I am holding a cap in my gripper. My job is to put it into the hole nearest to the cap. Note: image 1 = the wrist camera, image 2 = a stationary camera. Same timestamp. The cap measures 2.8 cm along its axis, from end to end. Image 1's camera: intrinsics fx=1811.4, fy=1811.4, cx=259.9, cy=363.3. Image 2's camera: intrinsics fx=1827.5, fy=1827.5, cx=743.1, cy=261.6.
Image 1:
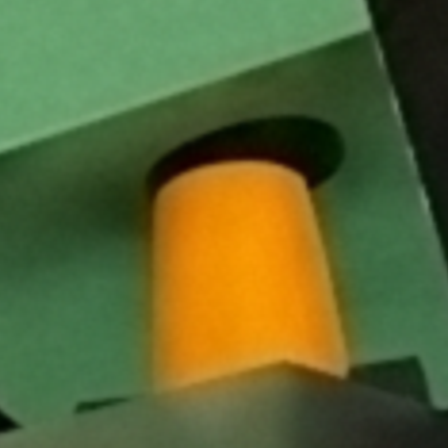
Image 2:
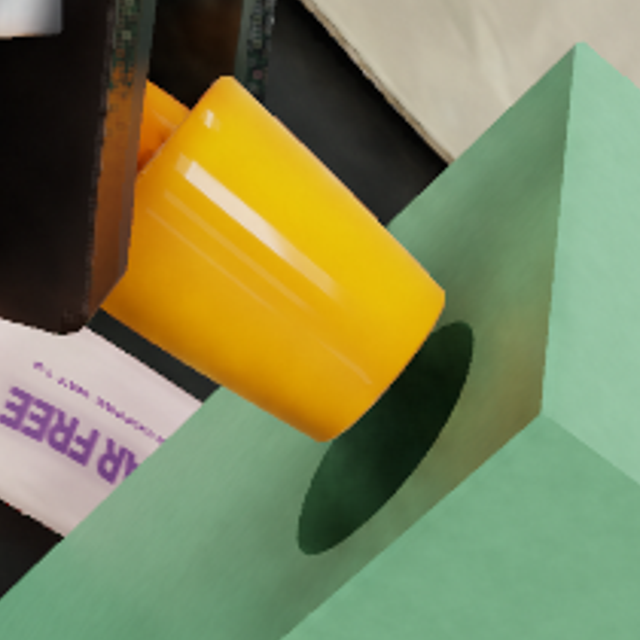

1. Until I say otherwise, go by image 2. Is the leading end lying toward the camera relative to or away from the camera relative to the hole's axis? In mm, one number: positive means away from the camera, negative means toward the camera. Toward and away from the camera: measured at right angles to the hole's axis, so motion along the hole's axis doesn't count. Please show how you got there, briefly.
Image 2: leading end at (384, 368), hole at (384, 435)
Image 1: leading end at (230, 190), hole at (245, 170)
Let g be the gap along the axis, d the offset away from image 2's camera, and s the offset downward in image 2
s ≈ -4.1 mm
In image 2 it looks 3.0 mm out along the axis: 0.95 g + 0.31 d = 3.0
In image 1 it looks -2.0 mm across the axis (right is positive): -0.78 d + 0.63 s = -2.0
Solving: g = 3.4 mm, d = -0.7 mm
Final answer: -0.7
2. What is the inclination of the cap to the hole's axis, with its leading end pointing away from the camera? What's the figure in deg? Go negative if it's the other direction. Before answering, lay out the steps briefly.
If it were straight, the cap would be seen about 73° from end-on
It's seen about 81° from end-on
Its rear end leans 81 - 73 = 8° away from the camera, so its leading end points toward the camera
Final answer: -8
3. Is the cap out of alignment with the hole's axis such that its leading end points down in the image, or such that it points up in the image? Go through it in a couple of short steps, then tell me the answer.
Leading end at (384, 368)
20 mm back along its center line: (176, 199)
If it were straight, that would be at (169, 213)
The difference has a component of 16.0 px up in the image
At about 13.81 px/mm, that's 16.0 / 13.81 = 1.2 mm
Its rear end leans asin(1.2 / 20) = 3° that way, so its leading end points down in the image
Final answer: Down
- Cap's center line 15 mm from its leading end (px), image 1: (247, 333)
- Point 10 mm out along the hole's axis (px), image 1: (269, 258)
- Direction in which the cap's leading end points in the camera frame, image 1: [-0.11, -0.95, 0.30]
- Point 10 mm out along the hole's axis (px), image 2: (281, 362)
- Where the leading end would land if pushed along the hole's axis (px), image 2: (419, 393)
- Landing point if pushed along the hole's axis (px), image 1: (221, 160)
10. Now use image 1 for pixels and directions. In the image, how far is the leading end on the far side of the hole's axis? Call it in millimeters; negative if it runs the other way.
-3.7
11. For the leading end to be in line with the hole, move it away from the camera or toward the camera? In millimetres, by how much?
Away, 3.7 mm
